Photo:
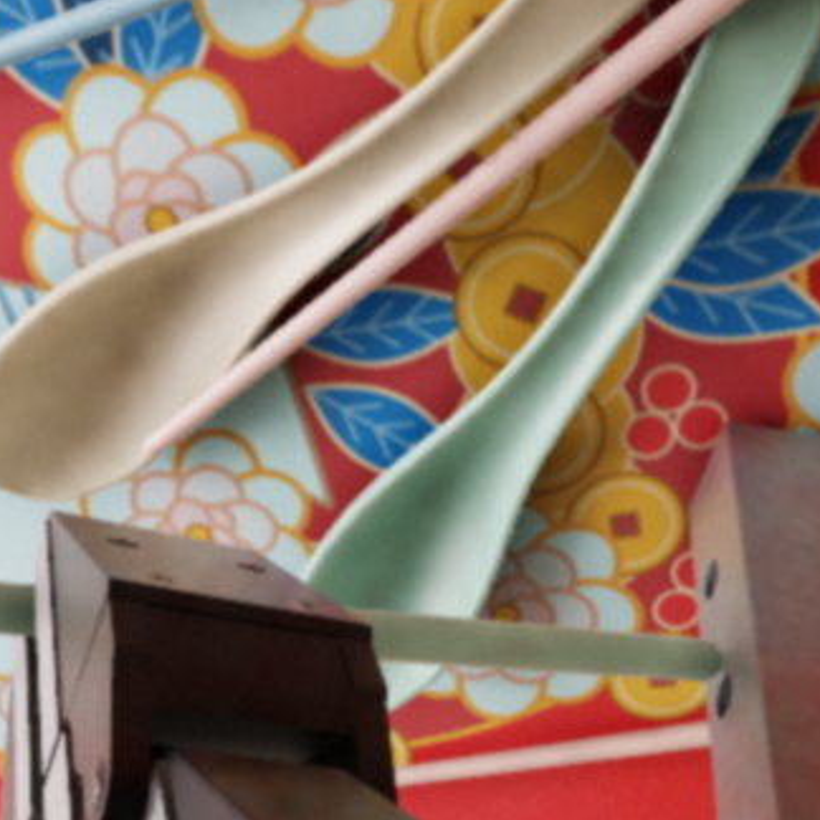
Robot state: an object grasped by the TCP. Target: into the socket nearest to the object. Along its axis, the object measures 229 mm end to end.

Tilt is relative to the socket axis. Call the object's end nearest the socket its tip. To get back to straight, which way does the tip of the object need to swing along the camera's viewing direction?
Toward the camera
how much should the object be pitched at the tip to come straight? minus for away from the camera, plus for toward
+30°
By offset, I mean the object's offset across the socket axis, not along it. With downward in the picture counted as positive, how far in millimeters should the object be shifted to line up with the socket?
+5 mm
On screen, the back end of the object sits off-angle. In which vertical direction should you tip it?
Up
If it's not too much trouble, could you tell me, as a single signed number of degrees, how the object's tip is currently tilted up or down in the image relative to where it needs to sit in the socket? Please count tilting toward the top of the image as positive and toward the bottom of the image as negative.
+5°
